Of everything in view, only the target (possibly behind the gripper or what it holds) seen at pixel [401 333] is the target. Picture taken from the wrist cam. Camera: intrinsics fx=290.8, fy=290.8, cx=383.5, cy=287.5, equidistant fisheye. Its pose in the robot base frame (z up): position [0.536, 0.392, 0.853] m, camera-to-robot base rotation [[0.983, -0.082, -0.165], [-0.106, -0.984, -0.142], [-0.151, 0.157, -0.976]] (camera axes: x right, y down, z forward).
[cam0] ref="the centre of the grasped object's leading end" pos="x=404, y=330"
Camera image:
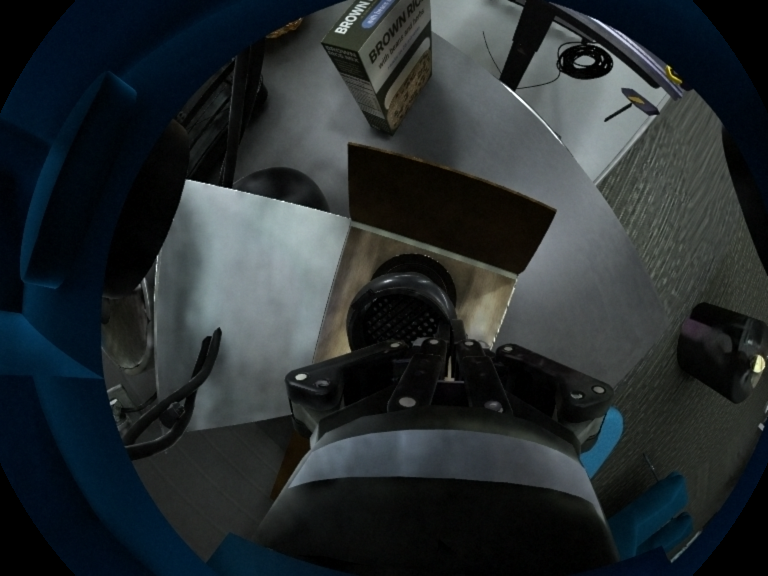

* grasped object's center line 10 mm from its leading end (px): x=400, y=336
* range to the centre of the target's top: 21.0 cm
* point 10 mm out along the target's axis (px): x=399, y=337
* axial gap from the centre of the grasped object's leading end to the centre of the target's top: 11.9 mm
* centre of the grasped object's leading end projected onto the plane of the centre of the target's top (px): x=406, y=325
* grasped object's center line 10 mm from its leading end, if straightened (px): x=403, y=335
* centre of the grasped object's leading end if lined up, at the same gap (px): x=399, y=338
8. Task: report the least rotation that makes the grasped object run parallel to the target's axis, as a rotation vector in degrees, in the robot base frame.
[-6, 13, 0]
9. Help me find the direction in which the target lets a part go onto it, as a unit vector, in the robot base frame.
[0.00, 0.00, -1.00]
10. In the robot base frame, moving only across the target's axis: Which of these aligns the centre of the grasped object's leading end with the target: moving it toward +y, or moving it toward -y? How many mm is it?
5.5 mm -y
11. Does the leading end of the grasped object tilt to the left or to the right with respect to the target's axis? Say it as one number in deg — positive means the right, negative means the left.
9
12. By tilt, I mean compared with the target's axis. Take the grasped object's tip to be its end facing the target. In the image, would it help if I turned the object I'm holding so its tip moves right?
No
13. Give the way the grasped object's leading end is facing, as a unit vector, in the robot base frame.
[0.22, 0.11, -0.97]
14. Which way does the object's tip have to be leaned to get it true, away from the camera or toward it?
Away
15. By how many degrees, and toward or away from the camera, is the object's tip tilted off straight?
10 degrees, toward the camera.
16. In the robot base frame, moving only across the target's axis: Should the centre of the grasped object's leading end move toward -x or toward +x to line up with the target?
-x
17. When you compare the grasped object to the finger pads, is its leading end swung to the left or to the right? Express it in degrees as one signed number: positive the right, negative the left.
8
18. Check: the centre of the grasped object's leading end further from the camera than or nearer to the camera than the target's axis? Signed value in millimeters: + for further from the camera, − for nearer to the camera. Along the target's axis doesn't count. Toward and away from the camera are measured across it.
-6.5
